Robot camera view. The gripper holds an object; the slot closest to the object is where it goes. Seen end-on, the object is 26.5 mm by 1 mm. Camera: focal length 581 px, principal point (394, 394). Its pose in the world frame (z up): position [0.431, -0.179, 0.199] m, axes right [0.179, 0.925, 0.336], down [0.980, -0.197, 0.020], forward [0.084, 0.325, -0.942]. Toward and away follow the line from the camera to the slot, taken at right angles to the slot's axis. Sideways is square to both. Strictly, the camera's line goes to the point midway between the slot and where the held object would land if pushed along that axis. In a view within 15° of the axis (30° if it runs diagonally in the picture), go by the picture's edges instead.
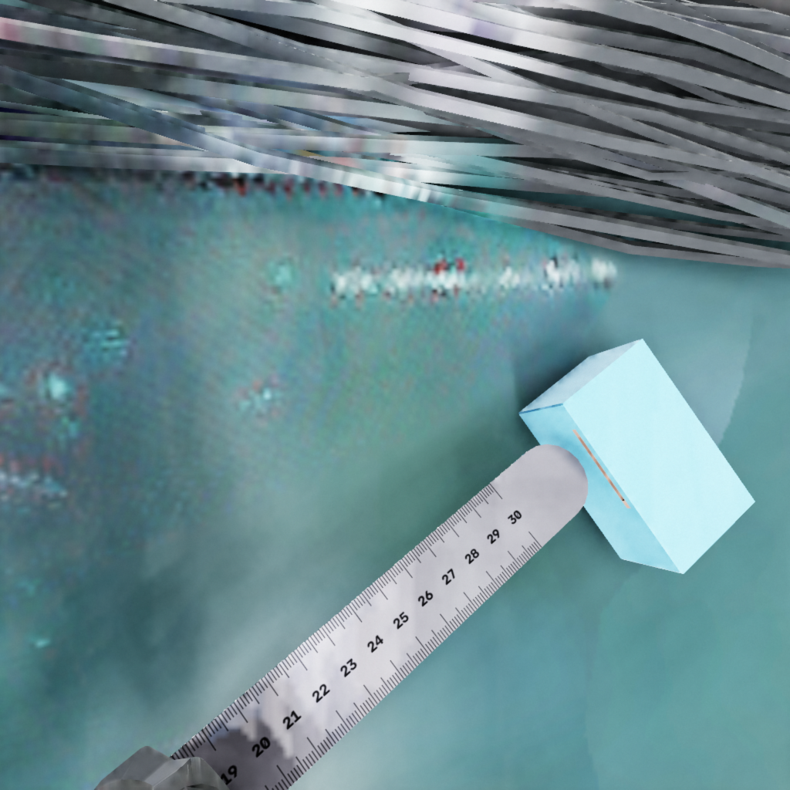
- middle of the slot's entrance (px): (601, 469)
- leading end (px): (577, 459)
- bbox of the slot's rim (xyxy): [577, 437, 625, 500]
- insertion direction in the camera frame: [0.78, -0.57, 0.27]
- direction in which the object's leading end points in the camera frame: [0.76, -0.55, 0.35]
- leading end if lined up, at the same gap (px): (595, 474)
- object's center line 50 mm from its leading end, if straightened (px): (471, 550)

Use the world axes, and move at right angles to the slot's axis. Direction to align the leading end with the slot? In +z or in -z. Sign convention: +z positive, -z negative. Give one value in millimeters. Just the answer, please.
5.6

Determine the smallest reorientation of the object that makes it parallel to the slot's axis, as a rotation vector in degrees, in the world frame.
[5, 2, 1]

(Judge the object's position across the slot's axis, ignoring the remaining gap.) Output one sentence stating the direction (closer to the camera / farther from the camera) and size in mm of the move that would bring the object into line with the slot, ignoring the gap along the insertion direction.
Move it 2.0 mm closer to the camera.

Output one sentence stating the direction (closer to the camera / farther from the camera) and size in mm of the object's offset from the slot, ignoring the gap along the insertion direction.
The object is 2.0 mm farther from the camera.

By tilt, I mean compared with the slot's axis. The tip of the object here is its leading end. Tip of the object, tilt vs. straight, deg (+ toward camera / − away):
-5.1°

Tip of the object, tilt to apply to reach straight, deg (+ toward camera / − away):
5.1°

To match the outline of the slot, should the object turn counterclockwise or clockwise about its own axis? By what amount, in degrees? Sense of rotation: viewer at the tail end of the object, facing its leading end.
clockwise, 11.0°

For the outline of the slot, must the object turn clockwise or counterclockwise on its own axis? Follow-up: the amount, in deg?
clockwise, 11.0°

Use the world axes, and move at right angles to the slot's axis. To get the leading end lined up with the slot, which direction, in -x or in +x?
+x

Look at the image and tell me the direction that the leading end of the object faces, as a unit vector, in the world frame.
[-0.37, 0.92, -0.09]

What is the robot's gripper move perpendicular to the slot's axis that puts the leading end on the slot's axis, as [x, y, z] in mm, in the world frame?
[5.2, 2.3, 5.6]
